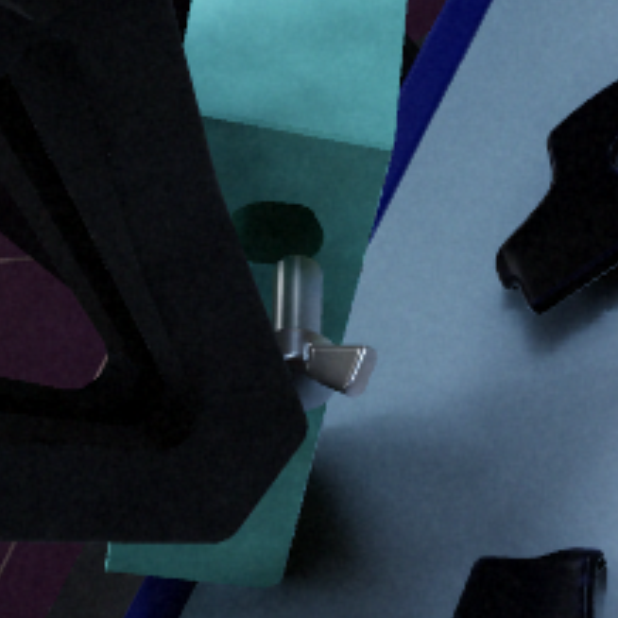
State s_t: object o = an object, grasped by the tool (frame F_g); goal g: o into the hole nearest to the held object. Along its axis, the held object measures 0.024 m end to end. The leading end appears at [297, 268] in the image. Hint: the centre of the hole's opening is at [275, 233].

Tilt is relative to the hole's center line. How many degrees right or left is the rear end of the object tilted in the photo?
3° right.
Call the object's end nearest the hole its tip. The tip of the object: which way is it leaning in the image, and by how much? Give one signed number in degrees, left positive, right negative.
3°
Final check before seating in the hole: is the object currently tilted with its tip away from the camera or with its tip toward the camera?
It is tilted with its tip 4° away from the camera.
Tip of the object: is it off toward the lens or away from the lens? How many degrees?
Away from the lens, 4°
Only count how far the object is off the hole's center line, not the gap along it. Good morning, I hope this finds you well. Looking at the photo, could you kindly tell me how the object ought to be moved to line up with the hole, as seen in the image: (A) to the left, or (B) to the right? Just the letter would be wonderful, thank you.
A
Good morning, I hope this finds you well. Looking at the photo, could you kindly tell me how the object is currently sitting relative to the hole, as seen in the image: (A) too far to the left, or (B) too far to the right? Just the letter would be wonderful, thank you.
B
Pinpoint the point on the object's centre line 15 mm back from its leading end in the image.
[294, 376]
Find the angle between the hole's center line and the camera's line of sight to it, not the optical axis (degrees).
48°
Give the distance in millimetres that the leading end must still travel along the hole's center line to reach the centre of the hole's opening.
4.7 mm
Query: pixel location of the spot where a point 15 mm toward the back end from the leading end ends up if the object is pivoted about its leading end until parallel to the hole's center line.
[283, 381]
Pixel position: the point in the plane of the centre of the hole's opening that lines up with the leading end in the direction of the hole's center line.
[301, 235]
